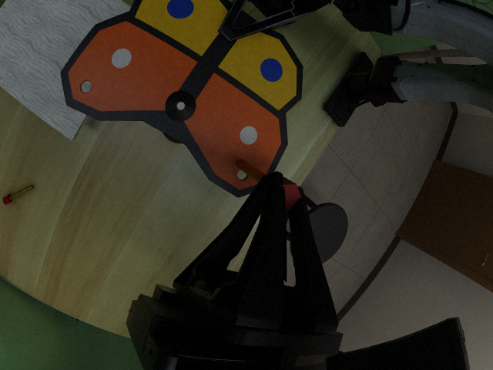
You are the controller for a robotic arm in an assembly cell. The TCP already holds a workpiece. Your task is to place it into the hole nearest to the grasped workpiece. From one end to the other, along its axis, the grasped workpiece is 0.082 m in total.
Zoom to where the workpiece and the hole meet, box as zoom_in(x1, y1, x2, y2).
zoom_in(180, 110, 280, 210)
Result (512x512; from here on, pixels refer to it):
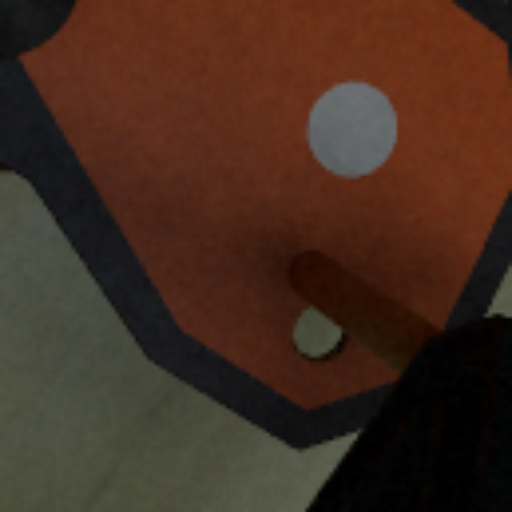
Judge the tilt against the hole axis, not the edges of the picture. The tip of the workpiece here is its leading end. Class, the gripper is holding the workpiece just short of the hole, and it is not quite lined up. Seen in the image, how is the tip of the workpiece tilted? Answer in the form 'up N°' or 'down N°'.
up 2°
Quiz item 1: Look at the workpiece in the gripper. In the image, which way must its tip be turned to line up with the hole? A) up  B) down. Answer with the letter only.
B
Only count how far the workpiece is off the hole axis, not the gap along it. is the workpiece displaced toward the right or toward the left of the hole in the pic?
toward the left
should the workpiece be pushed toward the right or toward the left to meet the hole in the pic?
toward the right
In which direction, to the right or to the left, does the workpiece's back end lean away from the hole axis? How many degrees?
left, 1°
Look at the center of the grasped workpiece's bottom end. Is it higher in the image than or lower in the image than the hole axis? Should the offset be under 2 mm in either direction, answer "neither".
higher
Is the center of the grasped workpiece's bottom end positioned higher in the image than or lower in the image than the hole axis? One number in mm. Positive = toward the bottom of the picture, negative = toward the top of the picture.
-12
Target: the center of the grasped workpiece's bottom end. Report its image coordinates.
(307, 271)
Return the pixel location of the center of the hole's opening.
(321, 332)
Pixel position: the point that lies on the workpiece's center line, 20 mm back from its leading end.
(350, 301)
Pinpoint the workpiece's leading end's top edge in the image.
(307, 248)
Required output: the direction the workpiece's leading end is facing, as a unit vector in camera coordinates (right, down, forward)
[-0.34, -0.31, 0.89]
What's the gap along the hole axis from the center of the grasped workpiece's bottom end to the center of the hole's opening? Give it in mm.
4 mm
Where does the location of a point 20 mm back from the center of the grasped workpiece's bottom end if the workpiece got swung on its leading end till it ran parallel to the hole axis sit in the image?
(352, 297)
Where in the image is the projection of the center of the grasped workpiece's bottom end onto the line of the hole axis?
(328, 337)
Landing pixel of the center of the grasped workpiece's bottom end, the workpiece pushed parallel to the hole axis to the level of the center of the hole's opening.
(300, 267)
